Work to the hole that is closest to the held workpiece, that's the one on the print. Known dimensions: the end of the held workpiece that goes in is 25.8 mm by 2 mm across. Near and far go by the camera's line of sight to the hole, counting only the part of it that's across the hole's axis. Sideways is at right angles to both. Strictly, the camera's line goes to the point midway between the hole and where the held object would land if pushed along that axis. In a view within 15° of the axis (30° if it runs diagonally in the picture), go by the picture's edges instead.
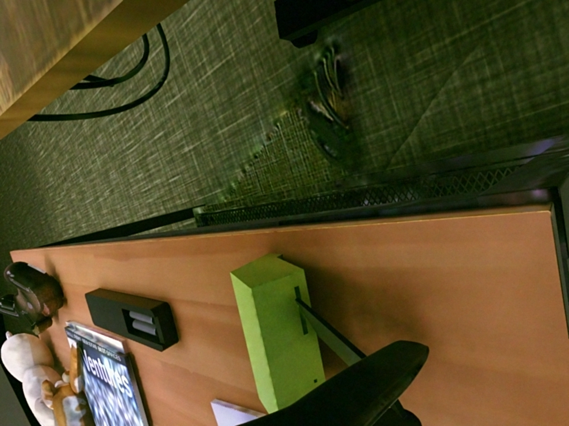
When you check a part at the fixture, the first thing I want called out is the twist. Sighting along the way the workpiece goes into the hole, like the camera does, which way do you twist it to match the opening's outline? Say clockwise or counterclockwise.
clockwise
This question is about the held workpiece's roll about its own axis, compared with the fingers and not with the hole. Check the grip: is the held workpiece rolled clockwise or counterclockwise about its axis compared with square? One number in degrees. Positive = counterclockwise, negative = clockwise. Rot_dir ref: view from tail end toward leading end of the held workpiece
7
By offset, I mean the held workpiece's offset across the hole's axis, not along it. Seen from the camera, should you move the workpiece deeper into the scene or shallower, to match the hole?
Shallower
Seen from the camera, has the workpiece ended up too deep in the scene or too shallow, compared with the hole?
Too deep
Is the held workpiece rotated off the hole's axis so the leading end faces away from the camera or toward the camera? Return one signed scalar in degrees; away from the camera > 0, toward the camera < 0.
0
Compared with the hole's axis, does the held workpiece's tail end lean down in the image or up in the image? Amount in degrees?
4 deg down
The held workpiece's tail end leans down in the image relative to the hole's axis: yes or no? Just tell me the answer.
yes
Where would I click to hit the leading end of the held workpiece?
[307, 315]
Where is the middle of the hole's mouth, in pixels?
[301, 310]
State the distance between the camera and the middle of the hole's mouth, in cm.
18.5 cm
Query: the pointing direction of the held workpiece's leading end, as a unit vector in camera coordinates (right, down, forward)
[-0.36, -0.11, 0.93]
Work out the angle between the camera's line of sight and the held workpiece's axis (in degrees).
34
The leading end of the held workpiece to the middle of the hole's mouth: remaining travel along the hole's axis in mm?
2.2 mm
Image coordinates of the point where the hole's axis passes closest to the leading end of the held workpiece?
[303, 311]
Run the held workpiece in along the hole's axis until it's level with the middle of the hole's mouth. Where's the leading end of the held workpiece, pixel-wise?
[305, 314]
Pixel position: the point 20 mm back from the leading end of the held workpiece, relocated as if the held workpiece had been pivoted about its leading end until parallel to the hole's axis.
[327, 330]
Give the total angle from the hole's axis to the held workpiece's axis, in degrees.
4
